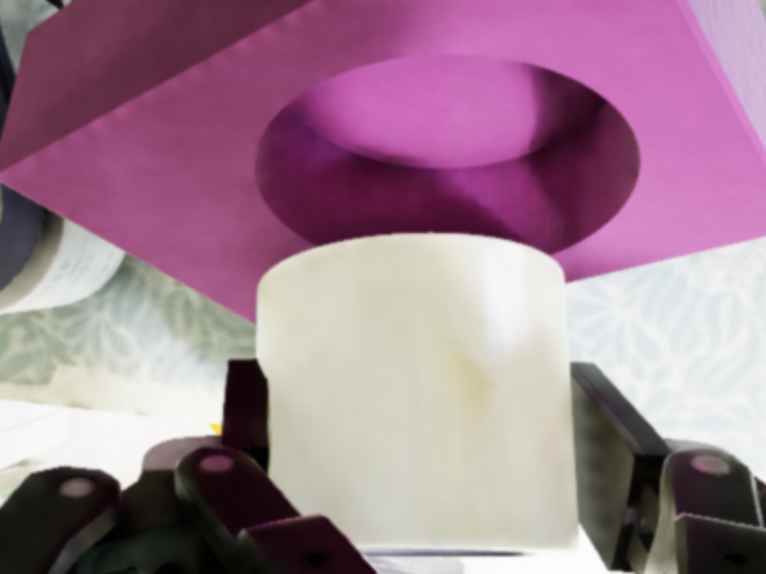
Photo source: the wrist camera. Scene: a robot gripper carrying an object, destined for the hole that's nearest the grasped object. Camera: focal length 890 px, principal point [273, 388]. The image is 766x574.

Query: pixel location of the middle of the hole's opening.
[439, 185]

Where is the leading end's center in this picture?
[407, 285]

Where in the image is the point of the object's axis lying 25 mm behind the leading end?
[410, 414]

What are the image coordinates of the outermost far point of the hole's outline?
[432, 273]

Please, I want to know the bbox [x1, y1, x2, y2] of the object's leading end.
[258, 228, 563, 326]

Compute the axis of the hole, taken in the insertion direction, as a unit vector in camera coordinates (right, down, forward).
[0.10, -0.93, 0.34]

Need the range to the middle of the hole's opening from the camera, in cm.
15.1 cm

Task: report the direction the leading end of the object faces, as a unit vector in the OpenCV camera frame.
[0.01, -0.98, 0.21]

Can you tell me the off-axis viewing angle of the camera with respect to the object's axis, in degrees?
72

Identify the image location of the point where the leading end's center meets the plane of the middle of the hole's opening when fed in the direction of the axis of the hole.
[408, 264]

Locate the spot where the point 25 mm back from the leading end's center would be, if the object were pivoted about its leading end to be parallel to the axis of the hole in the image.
[400, 409]

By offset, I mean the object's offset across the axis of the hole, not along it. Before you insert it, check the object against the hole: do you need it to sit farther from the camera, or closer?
Closer

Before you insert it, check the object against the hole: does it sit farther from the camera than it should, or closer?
Farther

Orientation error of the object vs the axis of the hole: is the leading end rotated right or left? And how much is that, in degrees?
4 deg left

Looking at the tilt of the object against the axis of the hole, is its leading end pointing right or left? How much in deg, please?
4 deg left

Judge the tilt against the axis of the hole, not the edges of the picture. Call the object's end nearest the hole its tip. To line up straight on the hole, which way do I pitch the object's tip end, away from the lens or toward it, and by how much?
Away from the lens, 9°
